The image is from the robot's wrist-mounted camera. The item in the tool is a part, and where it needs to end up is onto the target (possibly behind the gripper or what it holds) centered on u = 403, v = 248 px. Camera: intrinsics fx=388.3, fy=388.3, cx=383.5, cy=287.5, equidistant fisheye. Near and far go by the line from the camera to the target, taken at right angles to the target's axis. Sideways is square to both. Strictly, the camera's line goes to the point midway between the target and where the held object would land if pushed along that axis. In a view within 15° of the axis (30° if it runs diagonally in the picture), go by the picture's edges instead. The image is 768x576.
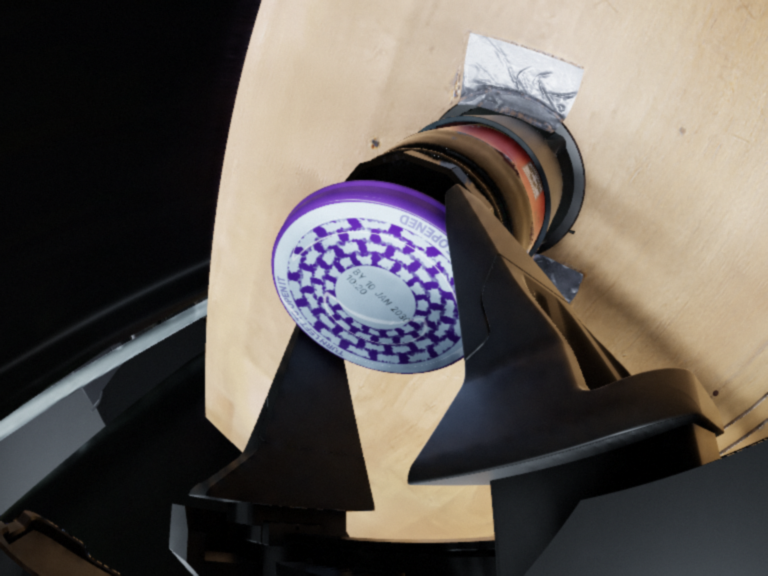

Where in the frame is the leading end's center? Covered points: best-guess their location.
(381, 284)
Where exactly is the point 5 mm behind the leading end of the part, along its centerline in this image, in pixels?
(376, 295)
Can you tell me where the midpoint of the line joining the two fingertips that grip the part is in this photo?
(376, 266)
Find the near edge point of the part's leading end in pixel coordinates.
(466, 221)
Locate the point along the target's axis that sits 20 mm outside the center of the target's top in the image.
(371, 271)
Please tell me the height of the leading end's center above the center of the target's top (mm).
15
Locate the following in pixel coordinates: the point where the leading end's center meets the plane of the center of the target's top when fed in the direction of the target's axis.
(403, 266)
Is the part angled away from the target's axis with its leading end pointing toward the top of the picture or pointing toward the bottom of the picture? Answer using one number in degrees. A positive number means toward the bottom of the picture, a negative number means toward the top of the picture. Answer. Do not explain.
-17.9
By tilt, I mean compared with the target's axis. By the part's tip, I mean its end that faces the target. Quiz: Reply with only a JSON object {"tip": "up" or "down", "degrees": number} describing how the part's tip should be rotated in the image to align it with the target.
{"tip": "down", "degrees": 17.9}
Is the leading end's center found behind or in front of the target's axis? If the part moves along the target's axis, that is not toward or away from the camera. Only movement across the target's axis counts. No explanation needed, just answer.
Behind
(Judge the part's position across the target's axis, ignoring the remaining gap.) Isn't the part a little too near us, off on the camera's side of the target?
No
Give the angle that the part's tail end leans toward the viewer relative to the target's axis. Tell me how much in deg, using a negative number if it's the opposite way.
0.0
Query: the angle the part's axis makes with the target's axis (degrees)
17.9
